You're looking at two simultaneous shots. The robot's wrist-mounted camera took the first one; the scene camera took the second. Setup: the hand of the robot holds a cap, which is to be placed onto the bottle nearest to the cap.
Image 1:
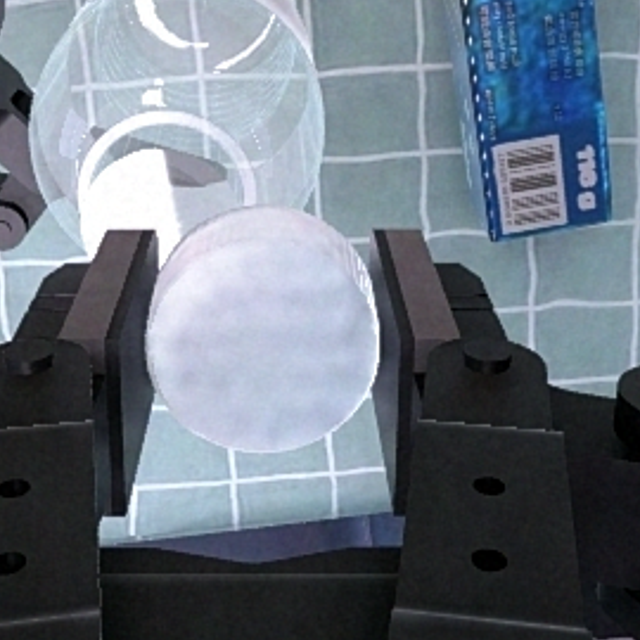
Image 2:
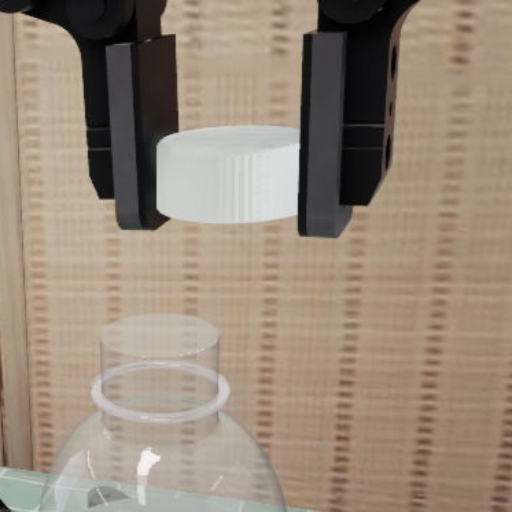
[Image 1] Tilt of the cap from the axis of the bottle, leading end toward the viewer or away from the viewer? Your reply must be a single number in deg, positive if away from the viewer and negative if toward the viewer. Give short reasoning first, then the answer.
If it were straight, the cap would be seen about 25° from end-on
It's seen about 25° from end-on
Its rear end leans 25 - 25 = 0°
=> 0
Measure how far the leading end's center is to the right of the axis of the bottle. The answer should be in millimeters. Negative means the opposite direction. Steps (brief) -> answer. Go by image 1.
Leading end at (263, 307), bottle at (161, 225)
Gap along the axis ≈ 30.0 mm
Pushed straight on, it lands at (261, 228)
Its miss has a component of 100.1 px to the right
Scale that way ≈ 6.2 px/mm
Offset = 100.1 / 6.2 = 16.1 mm
=> 16.1
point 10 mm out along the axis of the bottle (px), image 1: (156, 249)
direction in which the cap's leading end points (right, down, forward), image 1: [-0.04, -0.29, 0.96]
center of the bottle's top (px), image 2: (158, 333)
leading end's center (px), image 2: (233, 205)
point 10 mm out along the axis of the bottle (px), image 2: (158, 290)
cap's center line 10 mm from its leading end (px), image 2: (233, 155)
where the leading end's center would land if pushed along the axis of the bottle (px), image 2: (231, 342)
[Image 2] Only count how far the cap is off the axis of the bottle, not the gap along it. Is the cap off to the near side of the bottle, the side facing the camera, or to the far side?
near
